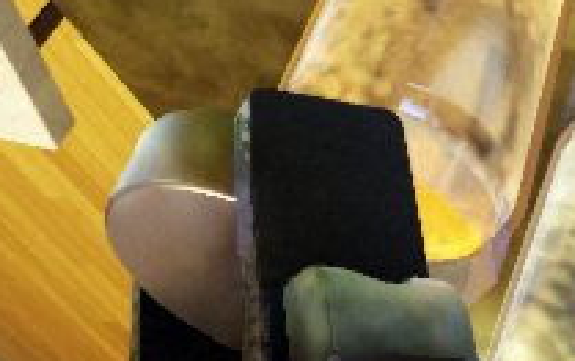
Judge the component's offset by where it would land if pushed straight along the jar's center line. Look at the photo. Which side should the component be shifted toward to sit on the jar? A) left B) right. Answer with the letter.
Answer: B
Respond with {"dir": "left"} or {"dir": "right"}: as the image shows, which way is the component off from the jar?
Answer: {"dir": "left"}
